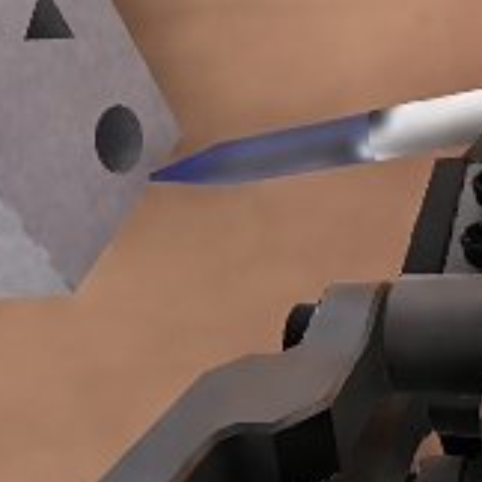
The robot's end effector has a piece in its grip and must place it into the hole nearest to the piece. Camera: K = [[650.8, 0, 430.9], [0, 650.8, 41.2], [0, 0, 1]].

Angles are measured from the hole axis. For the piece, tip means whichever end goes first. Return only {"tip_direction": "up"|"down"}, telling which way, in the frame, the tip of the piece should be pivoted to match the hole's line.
{"tip_direction": "up"}
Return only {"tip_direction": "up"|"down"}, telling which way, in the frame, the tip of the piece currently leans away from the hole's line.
{"tip_direction": "down"}
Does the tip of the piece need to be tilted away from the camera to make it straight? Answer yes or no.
yes
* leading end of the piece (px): (150, 177)
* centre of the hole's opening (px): (120, 139)
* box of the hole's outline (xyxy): [94, 104, 142, 174]
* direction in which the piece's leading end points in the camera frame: [-0.98, 0.19, 0.08]
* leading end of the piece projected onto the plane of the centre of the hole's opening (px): (128, 179)
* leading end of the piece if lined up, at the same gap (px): (141, 137)
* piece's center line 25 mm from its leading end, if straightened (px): (260, 167)
